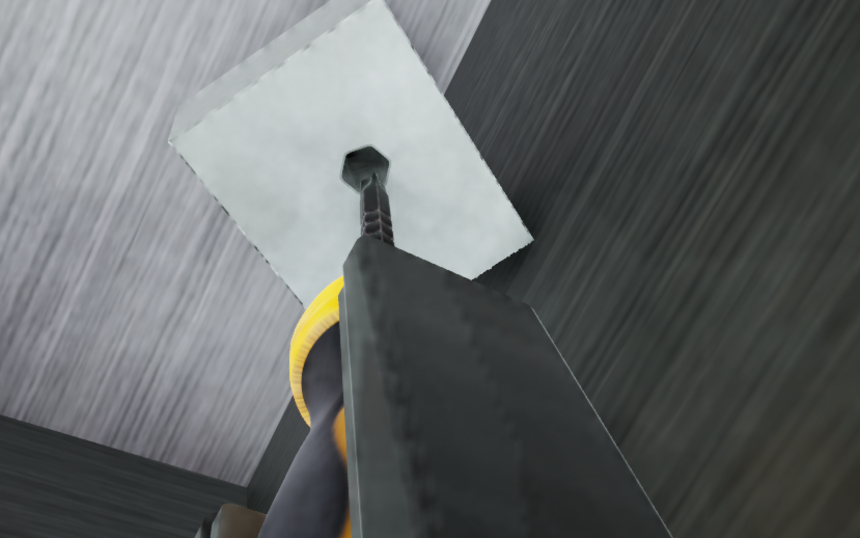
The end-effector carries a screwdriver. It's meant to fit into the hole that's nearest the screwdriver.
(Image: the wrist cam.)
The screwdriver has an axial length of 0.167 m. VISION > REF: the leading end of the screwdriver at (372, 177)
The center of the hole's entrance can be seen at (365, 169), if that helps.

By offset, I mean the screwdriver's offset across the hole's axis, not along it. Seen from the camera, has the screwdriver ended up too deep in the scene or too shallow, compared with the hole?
Too shallow

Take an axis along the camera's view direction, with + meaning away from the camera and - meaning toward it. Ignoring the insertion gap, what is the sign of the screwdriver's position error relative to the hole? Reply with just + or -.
-

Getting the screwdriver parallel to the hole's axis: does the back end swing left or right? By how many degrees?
6° right
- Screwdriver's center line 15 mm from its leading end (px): (374, 202)
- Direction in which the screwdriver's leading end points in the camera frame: [-0.07, -0.41, 0.91]
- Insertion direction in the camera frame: [-0.17, -0.40, 0.90]
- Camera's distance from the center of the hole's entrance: 19.8 cm
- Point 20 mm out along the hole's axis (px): (377, 199)
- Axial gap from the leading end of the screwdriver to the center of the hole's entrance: 13.3 mm
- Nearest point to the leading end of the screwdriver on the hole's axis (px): (373, 188)
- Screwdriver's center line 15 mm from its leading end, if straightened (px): (381, 201)
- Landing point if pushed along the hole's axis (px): (364, 159)
